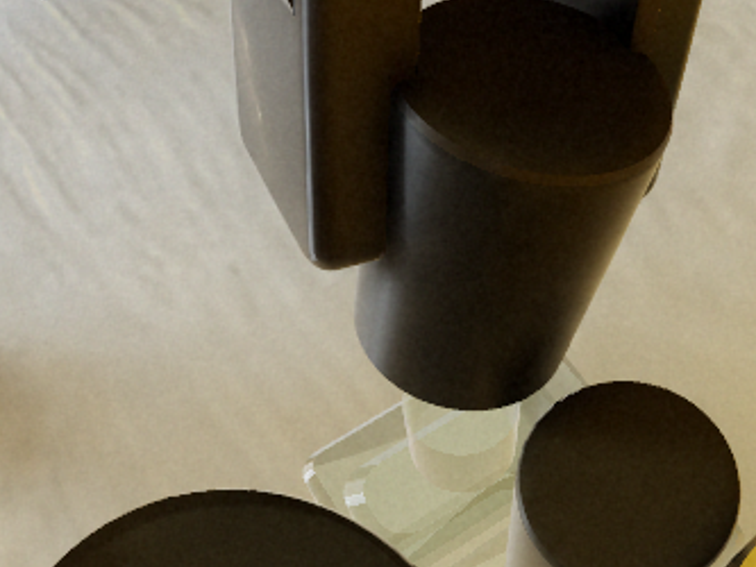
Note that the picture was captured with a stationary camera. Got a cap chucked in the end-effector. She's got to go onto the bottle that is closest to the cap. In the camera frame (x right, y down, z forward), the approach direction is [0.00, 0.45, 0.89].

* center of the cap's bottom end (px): [462, 315]
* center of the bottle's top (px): [461, 400]
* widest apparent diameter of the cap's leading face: 217 px
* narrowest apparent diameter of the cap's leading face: 174 px
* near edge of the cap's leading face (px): [466, 411]
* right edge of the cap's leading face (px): [567, 324]
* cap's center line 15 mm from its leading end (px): [496, 200]
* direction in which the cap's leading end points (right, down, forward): [-0.18, 0.51, 0.84]
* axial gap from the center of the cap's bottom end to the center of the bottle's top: 17.1 mm
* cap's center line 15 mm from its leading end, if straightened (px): [460, 209]
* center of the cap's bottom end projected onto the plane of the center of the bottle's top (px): [464, 399]
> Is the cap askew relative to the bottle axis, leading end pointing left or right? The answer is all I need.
left
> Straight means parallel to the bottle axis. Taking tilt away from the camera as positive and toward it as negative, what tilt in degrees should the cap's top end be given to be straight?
-4°
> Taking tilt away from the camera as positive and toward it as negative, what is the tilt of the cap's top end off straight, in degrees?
+4°
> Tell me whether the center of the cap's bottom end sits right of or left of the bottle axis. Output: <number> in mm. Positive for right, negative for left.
0.4
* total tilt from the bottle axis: 11 degrees
